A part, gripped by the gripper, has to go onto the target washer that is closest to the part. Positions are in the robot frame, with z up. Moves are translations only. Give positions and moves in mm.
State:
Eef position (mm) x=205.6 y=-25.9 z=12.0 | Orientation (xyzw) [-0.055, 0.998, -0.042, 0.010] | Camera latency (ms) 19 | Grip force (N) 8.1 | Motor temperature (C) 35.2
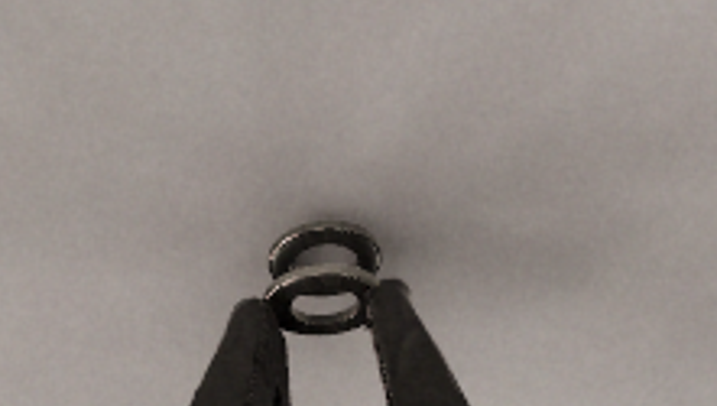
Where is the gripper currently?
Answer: x=205.6 y=-25.9 z=12.0

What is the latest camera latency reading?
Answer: 19 ms

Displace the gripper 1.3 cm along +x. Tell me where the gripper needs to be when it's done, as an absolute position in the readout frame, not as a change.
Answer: x=218.6 y=-25.9 z=12.0

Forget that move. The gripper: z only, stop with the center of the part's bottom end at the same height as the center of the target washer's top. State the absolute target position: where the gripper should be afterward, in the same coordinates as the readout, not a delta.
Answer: x=205.6 y=-25.9 z=4.2
